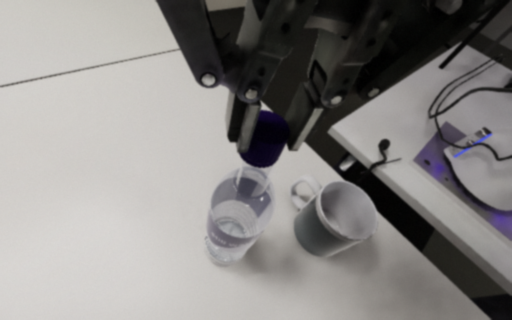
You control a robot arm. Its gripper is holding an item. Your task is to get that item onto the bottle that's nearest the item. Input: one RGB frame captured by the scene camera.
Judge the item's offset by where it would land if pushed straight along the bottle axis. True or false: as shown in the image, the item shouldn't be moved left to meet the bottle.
True
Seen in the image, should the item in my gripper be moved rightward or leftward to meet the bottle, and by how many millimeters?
Rightward, 4.2 mm
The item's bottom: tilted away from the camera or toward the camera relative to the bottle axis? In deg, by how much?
1° toward
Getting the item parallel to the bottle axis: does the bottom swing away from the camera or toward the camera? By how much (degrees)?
1° away
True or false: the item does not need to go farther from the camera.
True
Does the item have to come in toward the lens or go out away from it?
in
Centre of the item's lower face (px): (258, 150)
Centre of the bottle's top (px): (252, 181)
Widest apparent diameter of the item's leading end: 43 px
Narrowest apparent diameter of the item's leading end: 32 px
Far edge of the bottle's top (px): (257, 166)
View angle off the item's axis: 41°
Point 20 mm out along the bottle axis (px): (257, 168)
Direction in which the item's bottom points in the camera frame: [-0.23, 0.58, 0.79]
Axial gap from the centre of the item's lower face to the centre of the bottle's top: 34.4 mm
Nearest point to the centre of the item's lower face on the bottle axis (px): (262, 157)
